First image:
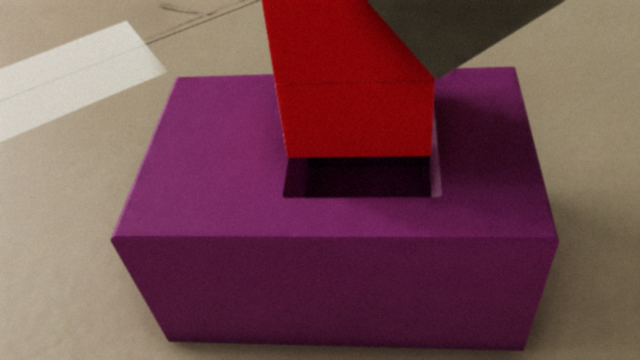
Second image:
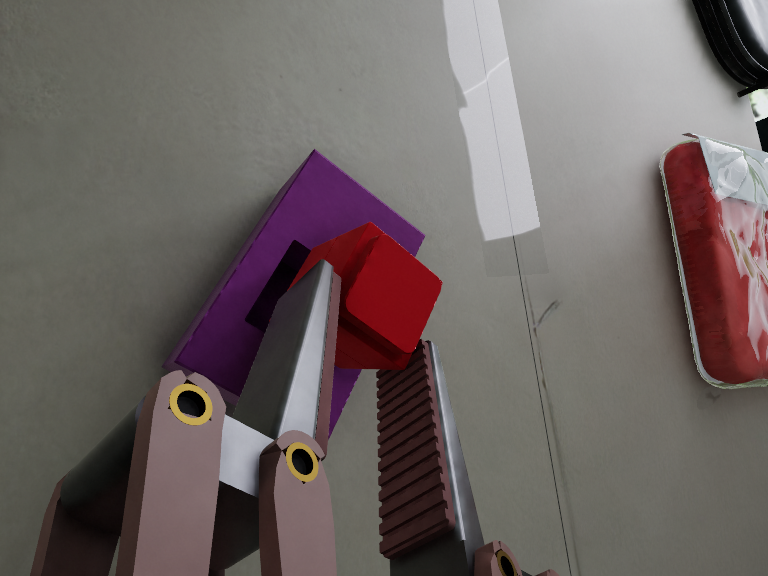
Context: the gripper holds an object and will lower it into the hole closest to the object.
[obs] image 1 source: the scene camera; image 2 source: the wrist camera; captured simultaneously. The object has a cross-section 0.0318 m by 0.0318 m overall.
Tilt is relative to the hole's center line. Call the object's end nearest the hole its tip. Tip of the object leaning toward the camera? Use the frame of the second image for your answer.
Yes
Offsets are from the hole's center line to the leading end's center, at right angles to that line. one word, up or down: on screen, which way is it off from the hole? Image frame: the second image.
down
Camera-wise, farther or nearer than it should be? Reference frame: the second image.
Farther
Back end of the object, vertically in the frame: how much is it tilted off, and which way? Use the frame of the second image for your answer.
4°, down
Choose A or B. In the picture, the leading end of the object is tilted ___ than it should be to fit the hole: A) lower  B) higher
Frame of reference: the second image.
B
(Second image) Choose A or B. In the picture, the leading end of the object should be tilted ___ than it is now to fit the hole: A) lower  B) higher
A
